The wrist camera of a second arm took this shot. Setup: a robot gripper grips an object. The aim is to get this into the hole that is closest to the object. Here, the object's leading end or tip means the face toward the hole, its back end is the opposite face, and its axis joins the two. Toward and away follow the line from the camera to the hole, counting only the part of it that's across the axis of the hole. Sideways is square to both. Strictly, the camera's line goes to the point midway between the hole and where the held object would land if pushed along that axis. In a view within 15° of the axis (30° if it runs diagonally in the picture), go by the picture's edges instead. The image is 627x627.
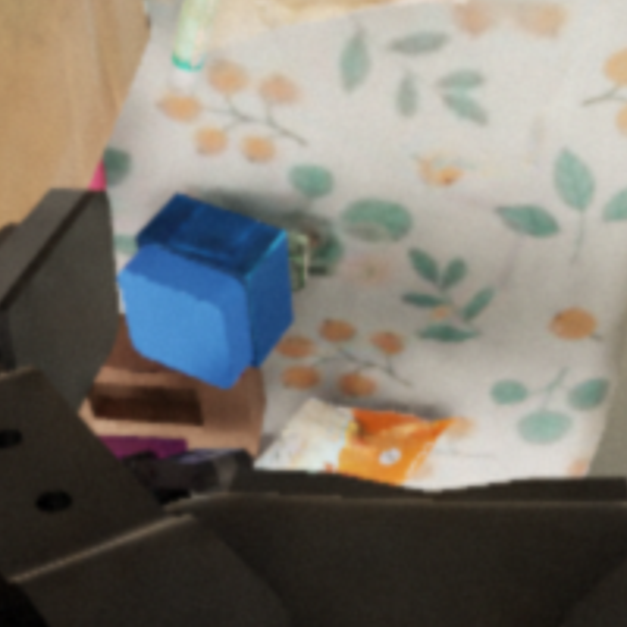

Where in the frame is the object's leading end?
(129, 461)
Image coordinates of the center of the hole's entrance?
(143, 404)
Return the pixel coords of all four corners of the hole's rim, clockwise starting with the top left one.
(81, 381), (196, 388), (205, 426), (93, 418)
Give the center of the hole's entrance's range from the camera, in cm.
62.9 cm
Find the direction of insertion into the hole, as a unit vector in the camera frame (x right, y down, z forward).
[0.00, -0.62, 0.79]
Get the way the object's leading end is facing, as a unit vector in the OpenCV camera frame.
[-0.10, -0.25, 0.96]
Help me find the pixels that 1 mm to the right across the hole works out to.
1.9
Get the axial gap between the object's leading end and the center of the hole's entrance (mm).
34.5 mm
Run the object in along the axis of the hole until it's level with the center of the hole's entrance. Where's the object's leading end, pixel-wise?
(142, 410)
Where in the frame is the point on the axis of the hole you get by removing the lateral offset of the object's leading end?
(130, 455)
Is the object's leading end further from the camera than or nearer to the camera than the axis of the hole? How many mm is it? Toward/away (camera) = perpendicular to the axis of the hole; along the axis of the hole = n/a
Unclear from this view: probably between 1.0 mm further and 13.0 mm further. A closer look or another angle would help.
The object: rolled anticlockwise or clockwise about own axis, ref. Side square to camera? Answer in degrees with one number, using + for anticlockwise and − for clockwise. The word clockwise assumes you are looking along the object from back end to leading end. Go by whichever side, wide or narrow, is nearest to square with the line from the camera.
+20
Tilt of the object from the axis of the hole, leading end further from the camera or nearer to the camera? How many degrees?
further, 24 deg
